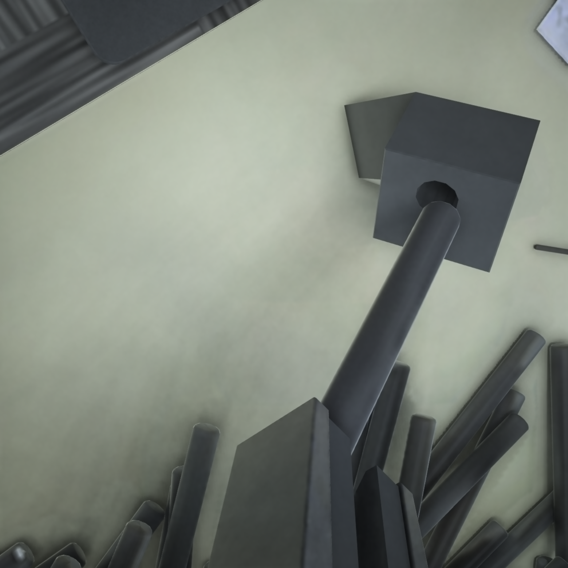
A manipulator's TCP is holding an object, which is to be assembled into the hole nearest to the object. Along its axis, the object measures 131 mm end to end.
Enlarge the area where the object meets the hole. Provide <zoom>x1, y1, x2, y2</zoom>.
<zoom>348, 100, 568, 320</zoom>
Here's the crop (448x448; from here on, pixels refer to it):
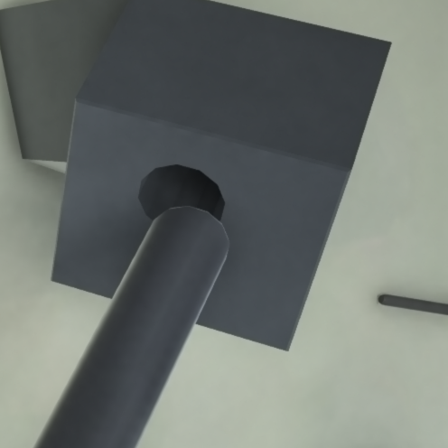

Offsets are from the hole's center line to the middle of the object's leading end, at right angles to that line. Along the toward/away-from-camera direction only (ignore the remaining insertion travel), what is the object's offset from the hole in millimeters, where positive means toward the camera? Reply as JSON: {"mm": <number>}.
{"mm": 11}

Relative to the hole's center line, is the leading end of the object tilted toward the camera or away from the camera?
Toward

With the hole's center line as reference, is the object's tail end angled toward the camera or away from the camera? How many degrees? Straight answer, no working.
Away, 2 degrees
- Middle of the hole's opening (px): [180, 200]
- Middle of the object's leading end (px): [193, 232]
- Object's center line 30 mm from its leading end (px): [117, 383]
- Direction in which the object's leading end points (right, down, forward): [0.46, -0.70, 0.55]
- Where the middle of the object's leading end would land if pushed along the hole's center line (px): [224, 156]
